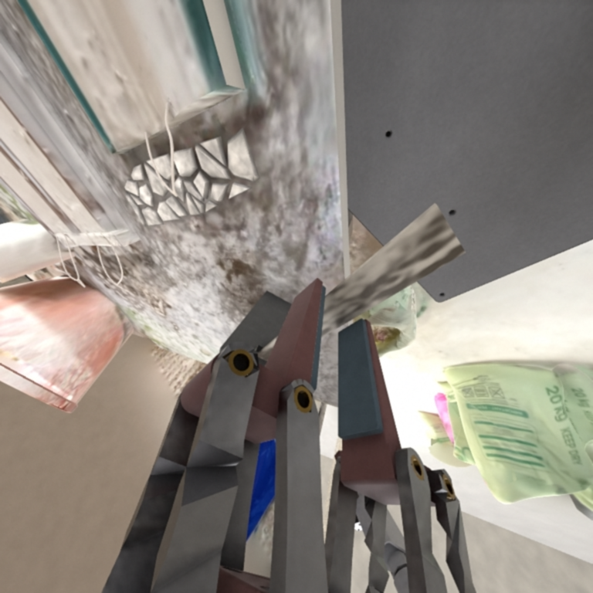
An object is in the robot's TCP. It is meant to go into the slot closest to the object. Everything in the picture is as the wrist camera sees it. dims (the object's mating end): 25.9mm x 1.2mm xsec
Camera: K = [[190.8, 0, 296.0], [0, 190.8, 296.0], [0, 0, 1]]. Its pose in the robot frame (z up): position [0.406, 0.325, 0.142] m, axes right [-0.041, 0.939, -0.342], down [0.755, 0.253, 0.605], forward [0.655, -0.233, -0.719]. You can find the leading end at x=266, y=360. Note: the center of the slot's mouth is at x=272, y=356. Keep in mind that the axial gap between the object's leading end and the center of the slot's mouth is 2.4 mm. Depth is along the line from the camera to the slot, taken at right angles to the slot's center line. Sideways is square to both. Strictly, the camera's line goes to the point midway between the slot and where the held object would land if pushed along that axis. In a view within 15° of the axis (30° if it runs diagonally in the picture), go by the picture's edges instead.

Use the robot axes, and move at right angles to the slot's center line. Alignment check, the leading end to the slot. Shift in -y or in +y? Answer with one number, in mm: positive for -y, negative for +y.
-2.9
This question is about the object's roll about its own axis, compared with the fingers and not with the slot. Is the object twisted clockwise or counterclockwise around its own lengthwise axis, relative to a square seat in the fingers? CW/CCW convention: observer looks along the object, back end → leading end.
Counterclockwise
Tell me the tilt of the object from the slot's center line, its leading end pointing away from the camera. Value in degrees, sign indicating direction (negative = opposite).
-11
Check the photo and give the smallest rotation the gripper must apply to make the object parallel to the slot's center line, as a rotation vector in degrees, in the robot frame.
[3, 10, 18]
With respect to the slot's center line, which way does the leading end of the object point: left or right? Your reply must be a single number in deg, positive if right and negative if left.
-18
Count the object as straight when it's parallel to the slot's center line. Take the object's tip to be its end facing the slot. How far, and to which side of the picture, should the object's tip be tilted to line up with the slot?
18° to the right
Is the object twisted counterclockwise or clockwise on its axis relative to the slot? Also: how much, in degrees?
Counterclockwise, 28 deg
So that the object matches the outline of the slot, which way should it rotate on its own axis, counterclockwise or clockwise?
Clockwise
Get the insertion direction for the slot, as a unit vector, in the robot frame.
[0.95, -0.30, 0.00]
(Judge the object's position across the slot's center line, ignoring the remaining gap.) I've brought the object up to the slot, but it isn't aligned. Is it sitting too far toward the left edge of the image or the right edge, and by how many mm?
The left edge, 3.0 mm
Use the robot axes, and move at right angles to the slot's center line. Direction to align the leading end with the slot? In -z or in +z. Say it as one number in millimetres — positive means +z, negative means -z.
-6.8
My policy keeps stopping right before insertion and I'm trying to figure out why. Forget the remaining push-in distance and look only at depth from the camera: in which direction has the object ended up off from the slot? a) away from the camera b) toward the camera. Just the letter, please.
b
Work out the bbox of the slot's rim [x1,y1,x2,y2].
[254, 344, 289, 368]
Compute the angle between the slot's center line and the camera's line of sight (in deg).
27 deg
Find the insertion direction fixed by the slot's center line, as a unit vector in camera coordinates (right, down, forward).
[-0.32, 0.64, 0.69]
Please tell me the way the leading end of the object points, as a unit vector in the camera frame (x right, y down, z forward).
[-0.63, 0.56, 0.53]
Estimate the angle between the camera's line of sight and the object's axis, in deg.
40 deg
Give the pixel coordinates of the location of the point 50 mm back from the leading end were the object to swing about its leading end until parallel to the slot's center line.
x=283, y=327
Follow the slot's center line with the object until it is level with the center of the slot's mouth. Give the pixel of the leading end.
x=265, y=361
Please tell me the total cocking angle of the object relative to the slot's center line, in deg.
21 deg
